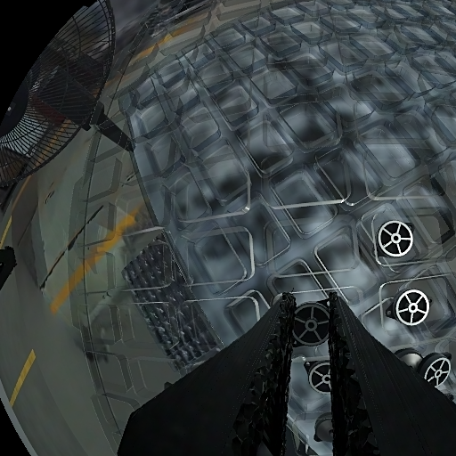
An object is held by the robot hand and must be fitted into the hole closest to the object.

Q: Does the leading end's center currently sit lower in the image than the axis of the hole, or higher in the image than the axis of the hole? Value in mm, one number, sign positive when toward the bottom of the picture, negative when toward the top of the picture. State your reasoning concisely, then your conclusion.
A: Leading end at (311, 322), hole at (319, 318)
Gap along the axis ≈ 2.9 mm
Pushed straight in, it lands at (311, 321)
Its miss has a component of 2.6 px toward the bottom of the picture
Scale that way ≈ 2.17 px/mm
Offset = 2.6 / 2.17 = 1.2 mm
=> 1.2

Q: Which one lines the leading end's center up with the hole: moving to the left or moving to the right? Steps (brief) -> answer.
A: Leading end at (311, 322), hole at (319, 318)
Gap along the axis ≈ 2.9 mm
Pushed straight in, it lands at (311, 321)
Its miss has a component of 8.0 px to the left
Scale that way ≈ 2.23 px/mm
Offset = 8.0 / 2.23 = 3.6 mm
=> Right

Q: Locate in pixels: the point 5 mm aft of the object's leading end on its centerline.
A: (311, 324)

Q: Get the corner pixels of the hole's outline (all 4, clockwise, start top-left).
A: (270, 293), (363, 284), (368, 341), (277, 350)

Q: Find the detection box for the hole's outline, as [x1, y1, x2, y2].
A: [270, 284, 368, 350]

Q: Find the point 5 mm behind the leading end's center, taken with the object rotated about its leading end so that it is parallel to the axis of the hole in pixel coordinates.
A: (311, 324)
